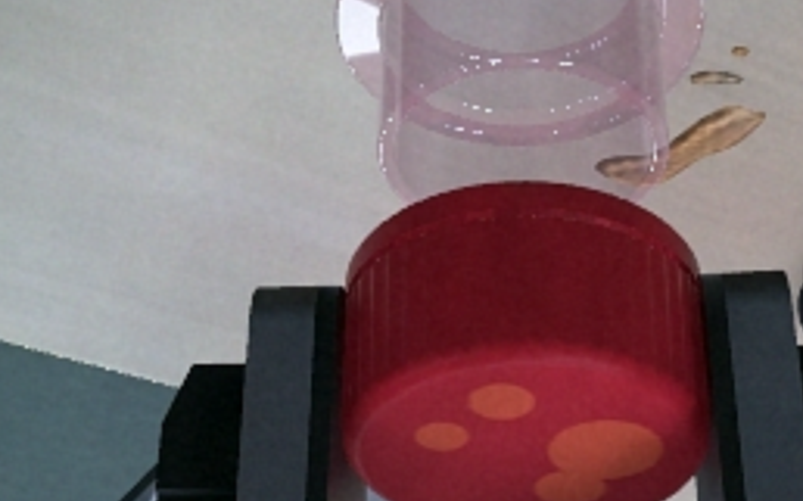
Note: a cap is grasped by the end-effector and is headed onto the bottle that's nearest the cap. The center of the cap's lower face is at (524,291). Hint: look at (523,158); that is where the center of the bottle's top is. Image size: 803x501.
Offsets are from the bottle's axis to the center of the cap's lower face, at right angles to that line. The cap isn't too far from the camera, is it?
Yes, it is.
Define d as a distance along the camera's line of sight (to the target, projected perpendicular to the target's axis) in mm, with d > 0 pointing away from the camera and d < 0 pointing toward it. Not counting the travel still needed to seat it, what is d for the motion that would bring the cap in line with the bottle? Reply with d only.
-3.3
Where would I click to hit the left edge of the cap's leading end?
(346,292)
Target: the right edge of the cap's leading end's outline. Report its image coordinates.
(701,290)
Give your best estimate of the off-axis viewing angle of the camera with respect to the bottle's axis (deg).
52 degrees
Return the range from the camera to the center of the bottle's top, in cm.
14.5 cm
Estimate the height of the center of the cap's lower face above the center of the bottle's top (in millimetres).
11.4 mm
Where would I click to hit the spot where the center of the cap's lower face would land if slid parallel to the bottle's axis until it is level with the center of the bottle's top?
(523,181)
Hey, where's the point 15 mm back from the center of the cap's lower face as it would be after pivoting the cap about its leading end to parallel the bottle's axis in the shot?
(525,452)
